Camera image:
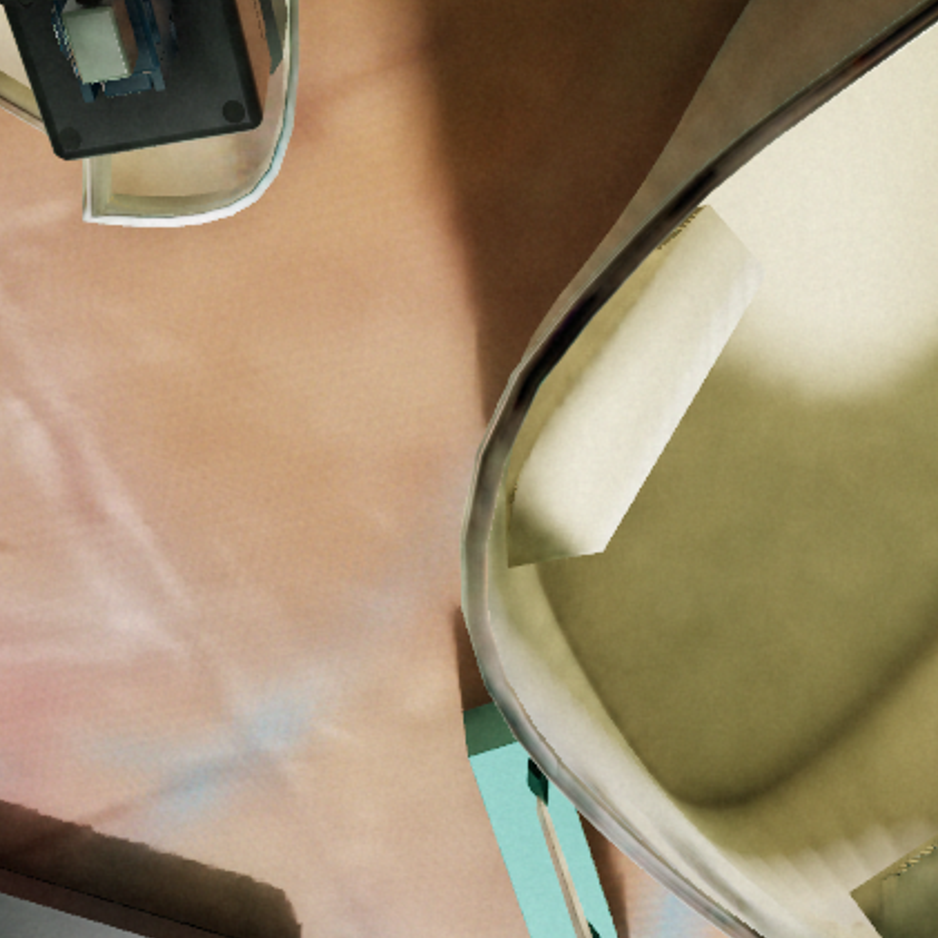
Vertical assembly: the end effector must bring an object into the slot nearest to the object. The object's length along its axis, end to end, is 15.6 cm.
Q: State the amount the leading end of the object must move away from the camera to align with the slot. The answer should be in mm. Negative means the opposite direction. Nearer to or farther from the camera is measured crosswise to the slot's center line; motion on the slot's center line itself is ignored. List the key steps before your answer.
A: Leading end at (541, 809), slot at (537, 782)
Gap along the axis ≈ 27.1 mm
Pushed straight in, it lands at (529, 760)
Its miss has a component of 22.8 px nearer to the camera
Scale that way ≈ 4.64 px/mm
Offset = 22.8 / 4.64 = 4.9 mm
So: +4.9
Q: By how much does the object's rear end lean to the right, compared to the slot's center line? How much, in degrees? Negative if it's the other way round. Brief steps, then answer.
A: Leading end at (541, 809)
50 mm back along its center line: (574, 923)
If it were straight, that would be at (571, 930)
The difference has a component of 4.7 px to the right
At about 6.73 px/mm, that's 4.7 / 6.73 = 0.7 mm
Its rear end leans asin(0.7 / 50) = 1° that way, so its leading end points to the left
So: +1
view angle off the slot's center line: 21 degrees
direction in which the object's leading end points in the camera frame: [-0.06, -0.26, 0.96]
